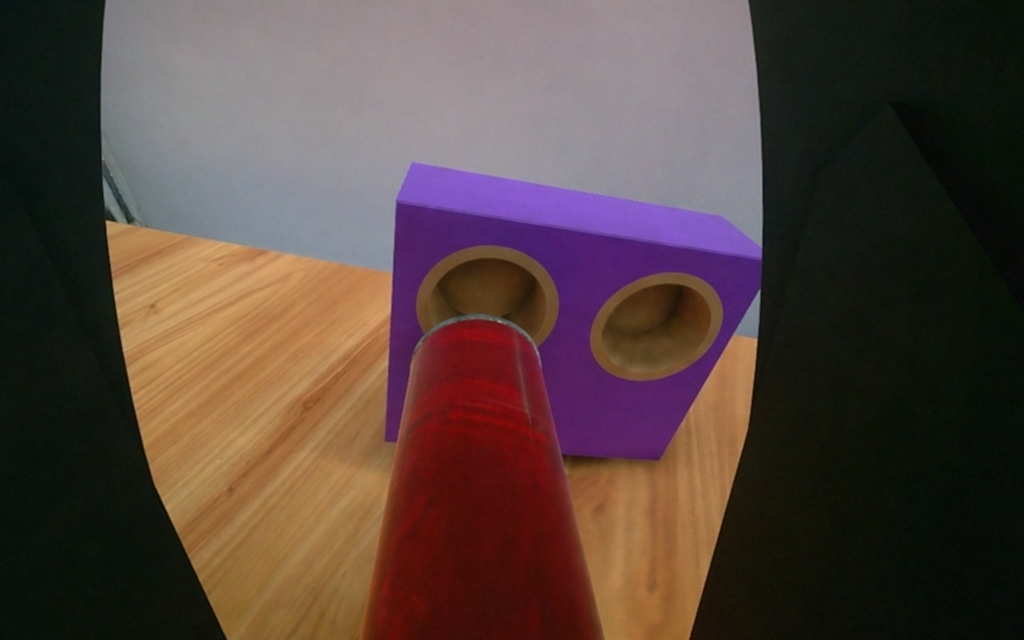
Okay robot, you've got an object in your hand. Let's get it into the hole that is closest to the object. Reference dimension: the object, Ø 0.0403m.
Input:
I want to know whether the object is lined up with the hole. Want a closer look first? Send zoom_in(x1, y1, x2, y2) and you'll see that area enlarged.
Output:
zoom_in(170, 20, 790, 640)
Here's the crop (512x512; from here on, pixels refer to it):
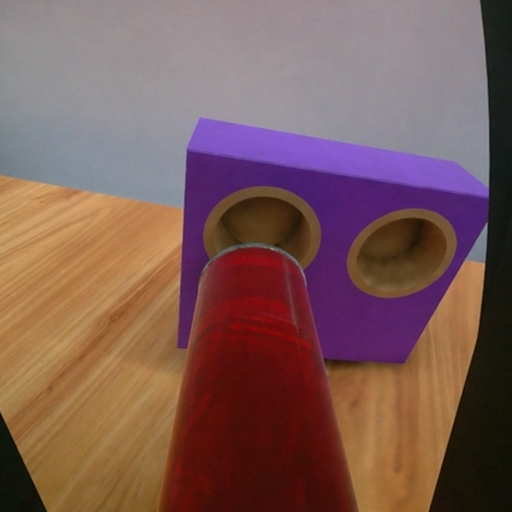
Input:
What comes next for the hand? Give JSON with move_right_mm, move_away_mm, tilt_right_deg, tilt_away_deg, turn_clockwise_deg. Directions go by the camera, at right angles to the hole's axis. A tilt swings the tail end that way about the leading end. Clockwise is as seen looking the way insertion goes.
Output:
{"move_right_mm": 4.5, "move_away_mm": -5.8, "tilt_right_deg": -1, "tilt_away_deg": 4, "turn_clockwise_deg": 0}
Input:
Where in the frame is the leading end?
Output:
[253, 288]
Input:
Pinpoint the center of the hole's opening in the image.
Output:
[262, 240]
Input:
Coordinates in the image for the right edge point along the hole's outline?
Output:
[310, 238]
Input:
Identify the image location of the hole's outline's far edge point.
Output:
[263, 277]
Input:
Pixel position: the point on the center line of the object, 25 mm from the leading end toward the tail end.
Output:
[254, 335]
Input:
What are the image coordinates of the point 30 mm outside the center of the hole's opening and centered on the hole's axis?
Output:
[265, 286]
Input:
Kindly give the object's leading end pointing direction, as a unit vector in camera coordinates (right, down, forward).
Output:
[-0.08, -0.50, 0.86]
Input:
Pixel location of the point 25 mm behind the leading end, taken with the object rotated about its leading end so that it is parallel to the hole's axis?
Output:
[253, 339]
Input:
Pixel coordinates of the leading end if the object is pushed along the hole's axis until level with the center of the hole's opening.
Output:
[252, 251]
